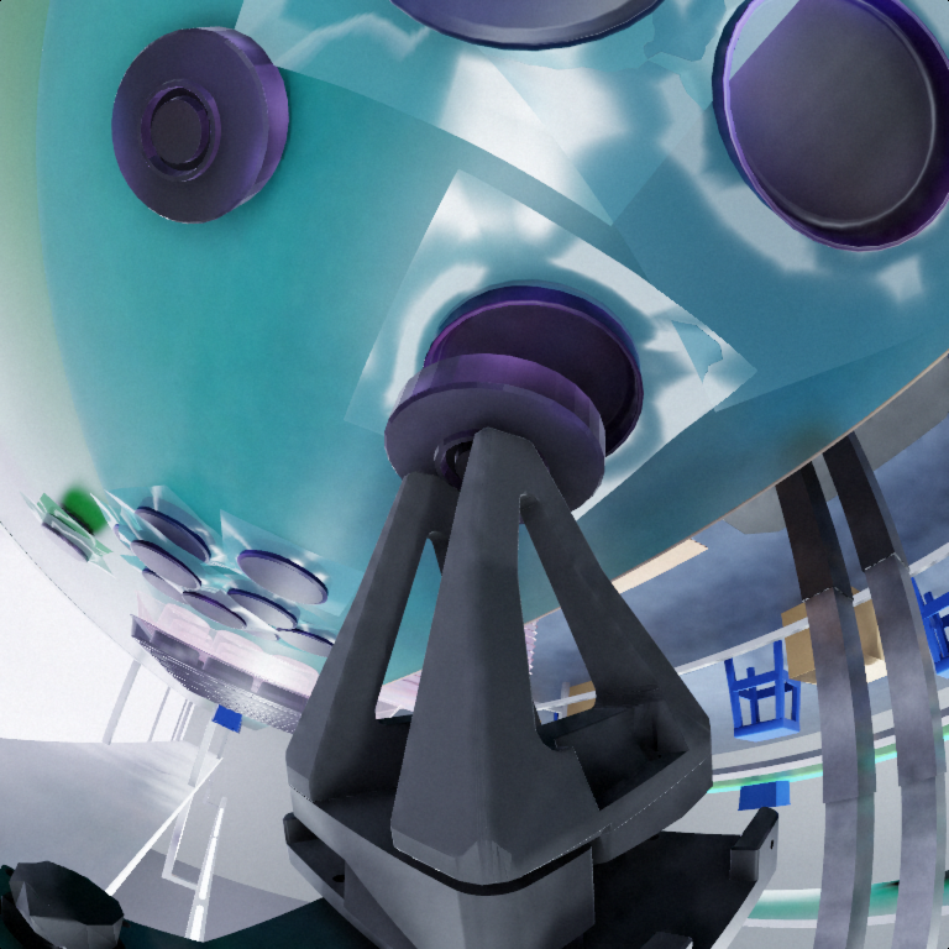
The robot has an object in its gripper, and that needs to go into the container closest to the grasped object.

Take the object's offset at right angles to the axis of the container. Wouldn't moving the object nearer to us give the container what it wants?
Yes
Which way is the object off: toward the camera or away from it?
Away from the camera, 2.6 mm.
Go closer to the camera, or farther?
Closer.
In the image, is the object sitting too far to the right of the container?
No
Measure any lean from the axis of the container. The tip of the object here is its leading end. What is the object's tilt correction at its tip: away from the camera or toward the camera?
The tip needs 5° away from the camera.
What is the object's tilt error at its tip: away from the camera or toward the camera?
The tip is off by 5° toward the camera.
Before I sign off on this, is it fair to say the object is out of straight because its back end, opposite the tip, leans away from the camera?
Yes
